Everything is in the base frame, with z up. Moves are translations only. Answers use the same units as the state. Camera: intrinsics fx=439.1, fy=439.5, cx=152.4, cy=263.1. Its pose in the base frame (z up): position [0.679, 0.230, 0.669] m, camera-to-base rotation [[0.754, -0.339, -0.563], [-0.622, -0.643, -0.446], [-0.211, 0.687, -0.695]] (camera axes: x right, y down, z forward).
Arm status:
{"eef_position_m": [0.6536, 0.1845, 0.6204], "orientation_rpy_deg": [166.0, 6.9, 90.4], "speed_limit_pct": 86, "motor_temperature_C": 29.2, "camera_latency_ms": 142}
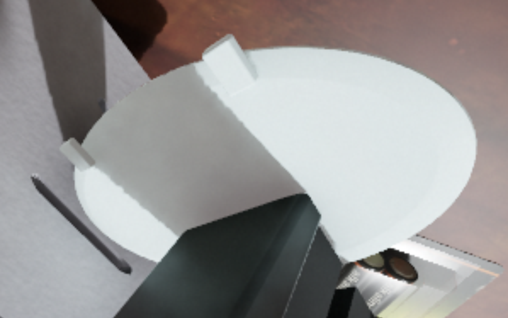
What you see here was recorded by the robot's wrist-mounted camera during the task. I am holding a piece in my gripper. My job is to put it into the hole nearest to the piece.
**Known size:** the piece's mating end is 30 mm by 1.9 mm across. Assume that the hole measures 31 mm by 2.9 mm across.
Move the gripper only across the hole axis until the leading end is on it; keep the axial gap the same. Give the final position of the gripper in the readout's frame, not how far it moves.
[0.6531, 0.1862, 0.6221]
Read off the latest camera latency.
142 ms
